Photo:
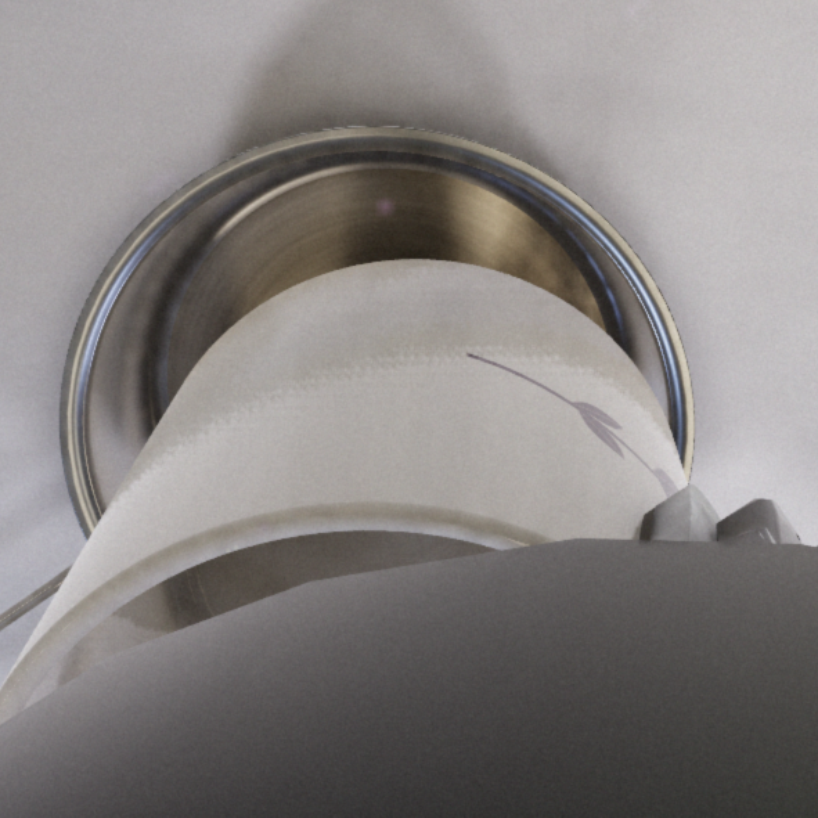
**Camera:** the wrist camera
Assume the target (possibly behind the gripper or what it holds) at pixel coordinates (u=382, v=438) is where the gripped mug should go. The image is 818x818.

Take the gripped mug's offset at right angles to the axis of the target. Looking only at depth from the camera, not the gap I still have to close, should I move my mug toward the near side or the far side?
Toward the near side.

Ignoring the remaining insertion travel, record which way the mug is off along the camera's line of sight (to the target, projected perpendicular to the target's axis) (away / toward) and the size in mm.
Away, 9.3 mm

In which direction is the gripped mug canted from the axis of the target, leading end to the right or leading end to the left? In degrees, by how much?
0°

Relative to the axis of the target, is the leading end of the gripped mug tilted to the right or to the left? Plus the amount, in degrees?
0°
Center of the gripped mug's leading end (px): (419, 516)
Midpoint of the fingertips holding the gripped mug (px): (686, 590)
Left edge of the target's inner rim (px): (77, 397)
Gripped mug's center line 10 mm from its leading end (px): (416, 542)
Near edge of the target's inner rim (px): (424, 147)
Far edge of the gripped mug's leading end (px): (383, 753)
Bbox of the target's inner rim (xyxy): [79, 145, 677, 704]
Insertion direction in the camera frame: [-0.08, -0.26, 0.96]
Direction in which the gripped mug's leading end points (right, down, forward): [-0.07, -0.25, 0.97]
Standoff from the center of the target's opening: 7.0 mm
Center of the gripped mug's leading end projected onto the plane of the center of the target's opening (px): (421, 499)
